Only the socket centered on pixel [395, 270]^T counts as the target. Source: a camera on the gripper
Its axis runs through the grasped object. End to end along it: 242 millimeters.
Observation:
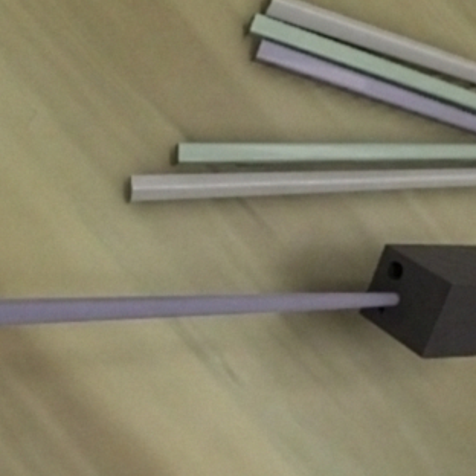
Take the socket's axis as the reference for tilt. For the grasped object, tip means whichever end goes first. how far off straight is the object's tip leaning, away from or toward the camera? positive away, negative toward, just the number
+3°

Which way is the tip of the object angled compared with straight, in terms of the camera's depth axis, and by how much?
Away from the camera, 3°

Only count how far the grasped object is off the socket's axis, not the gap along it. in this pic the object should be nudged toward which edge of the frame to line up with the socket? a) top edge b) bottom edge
a

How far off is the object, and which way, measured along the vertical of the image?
8.7 mm toward the bottom

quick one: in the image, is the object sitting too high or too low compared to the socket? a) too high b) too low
b
